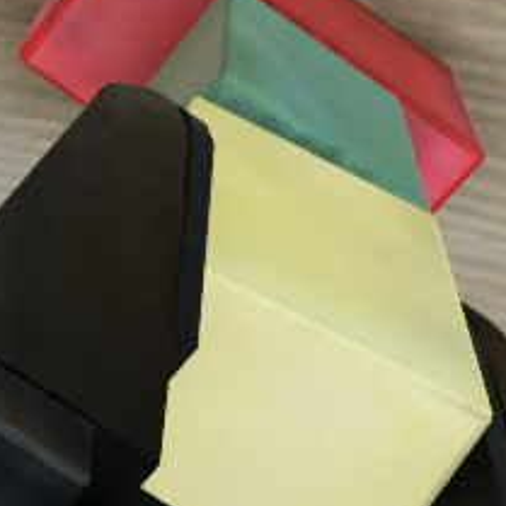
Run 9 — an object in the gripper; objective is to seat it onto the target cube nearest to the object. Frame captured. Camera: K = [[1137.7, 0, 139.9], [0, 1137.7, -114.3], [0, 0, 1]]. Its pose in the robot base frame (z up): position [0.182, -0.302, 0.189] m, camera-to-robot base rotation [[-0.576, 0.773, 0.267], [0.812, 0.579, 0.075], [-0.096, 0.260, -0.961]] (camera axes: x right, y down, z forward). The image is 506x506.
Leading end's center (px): (252, 258)
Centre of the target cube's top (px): (252, 237)
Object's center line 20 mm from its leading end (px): (252, 382)
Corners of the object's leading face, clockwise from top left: (195, 91), (437, 213), (305, 413), (76, 300)
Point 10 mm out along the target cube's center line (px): (251, 291)
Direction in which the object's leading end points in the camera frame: [0.09, -0.25, 0.96]
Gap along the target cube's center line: 5 mm
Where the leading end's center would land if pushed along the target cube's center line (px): (252, 231)
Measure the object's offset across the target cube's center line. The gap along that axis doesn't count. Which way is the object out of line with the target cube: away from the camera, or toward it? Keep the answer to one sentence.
It is out of line toward the camera.
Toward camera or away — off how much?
1 mm toward the camera.
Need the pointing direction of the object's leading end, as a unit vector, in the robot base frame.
[0.01, 0.00, -1.00]
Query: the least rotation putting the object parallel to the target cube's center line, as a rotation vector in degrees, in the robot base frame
[0, 0, 0]
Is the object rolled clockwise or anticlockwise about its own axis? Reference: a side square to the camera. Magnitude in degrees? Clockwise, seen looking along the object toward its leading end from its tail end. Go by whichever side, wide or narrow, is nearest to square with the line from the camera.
28° clockwise
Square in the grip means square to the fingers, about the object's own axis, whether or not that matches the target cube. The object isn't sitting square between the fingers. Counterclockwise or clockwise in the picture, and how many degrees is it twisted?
Counterclockwise, 7°
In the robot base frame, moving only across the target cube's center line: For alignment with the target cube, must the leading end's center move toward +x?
Yes
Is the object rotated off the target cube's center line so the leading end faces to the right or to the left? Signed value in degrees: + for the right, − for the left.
0
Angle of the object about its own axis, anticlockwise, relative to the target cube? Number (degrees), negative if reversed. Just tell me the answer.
9
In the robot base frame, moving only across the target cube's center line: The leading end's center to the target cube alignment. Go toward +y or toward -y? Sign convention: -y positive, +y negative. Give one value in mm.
0
